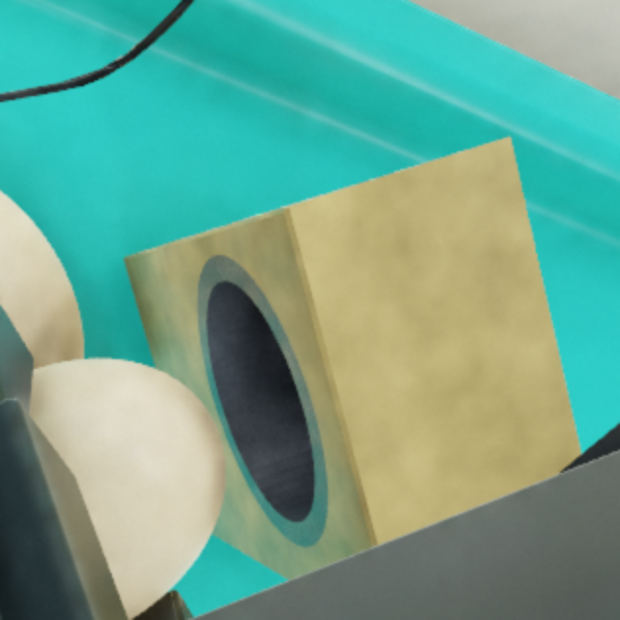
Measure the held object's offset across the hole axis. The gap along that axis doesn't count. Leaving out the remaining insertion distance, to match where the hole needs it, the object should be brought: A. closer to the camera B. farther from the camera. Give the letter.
B

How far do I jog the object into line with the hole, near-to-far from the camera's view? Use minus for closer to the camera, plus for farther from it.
+8.7 mm

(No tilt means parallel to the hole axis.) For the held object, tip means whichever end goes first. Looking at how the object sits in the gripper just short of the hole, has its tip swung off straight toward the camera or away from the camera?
Its tip has swung 3° toward the camera.

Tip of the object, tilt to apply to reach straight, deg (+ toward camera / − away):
-3°

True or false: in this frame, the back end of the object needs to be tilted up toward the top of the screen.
True

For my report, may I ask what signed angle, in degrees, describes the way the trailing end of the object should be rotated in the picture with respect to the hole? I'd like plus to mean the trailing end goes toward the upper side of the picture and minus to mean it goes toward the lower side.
+12°
